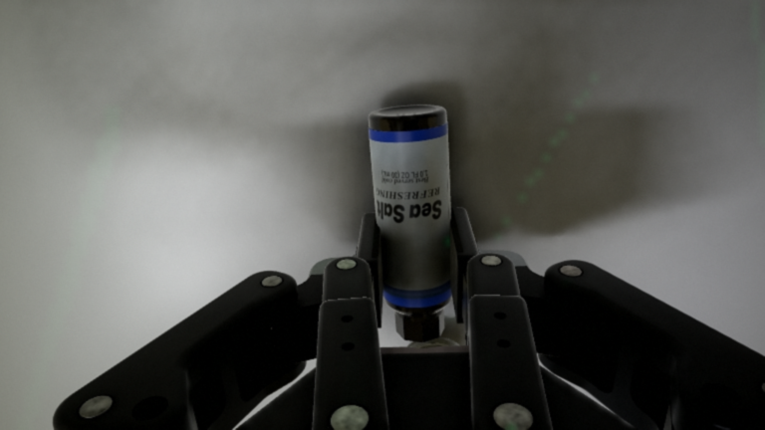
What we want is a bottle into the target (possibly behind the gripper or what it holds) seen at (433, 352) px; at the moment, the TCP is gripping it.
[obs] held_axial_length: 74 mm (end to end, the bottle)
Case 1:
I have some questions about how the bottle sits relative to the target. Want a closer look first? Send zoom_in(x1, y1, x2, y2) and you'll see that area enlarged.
zoom_in(280, 150, 550, 420)
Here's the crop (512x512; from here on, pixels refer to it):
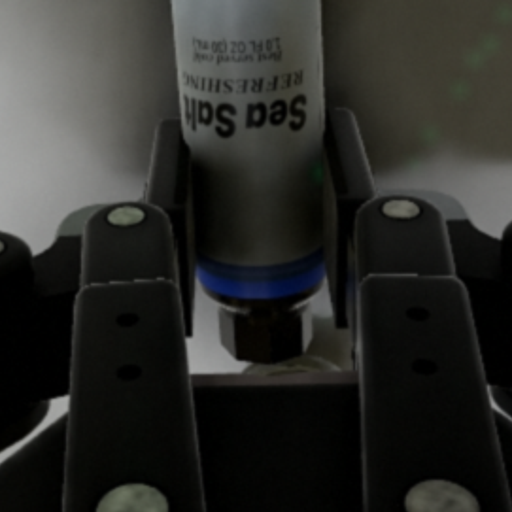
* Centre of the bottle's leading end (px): (266, 339)
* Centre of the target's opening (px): (291, 383)
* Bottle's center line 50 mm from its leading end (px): (249, 73)
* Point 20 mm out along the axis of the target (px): (286, 285)
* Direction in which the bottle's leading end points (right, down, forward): [0.08, 0.94, 0.33]
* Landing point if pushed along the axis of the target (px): (268, 378)
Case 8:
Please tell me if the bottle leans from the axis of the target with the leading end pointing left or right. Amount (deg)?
0°
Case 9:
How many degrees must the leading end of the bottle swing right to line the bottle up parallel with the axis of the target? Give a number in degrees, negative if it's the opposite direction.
0
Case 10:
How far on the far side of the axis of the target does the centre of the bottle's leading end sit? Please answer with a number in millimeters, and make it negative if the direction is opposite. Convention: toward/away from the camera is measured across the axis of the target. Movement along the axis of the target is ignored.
+1.8
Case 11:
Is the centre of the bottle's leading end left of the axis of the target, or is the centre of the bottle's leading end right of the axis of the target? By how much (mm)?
Left, 4.1 mm
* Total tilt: 0°
